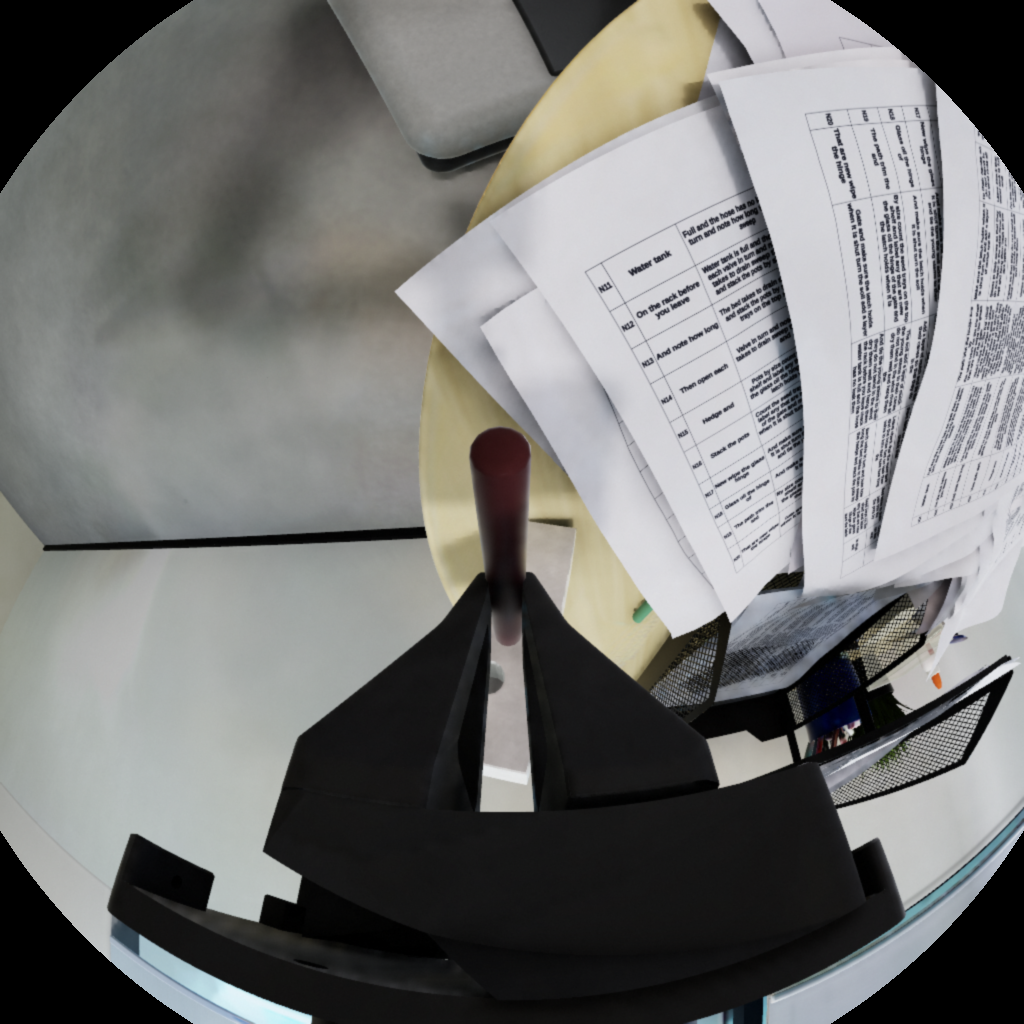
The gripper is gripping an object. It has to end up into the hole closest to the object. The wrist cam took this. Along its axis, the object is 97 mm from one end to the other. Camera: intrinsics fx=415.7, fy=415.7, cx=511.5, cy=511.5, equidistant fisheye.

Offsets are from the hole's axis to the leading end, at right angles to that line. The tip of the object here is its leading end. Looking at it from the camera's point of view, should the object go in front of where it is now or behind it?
front
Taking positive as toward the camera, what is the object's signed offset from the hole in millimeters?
-10 mm
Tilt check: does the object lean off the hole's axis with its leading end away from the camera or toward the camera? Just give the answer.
Away
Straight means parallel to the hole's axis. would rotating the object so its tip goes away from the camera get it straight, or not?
no
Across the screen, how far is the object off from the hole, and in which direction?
10 mm to the right
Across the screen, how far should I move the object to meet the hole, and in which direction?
10 mm to the left
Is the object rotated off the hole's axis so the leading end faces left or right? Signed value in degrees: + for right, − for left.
0
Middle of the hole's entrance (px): (487, 677)
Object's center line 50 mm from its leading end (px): (505, 572)
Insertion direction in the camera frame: [0.03, 0.69, 0.72]
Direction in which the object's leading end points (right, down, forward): [0.01, 0.57, 0.82]
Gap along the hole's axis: 16 mm
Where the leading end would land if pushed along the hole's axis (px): (510, 650)
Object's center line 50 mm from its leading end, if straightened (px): (500, 546)
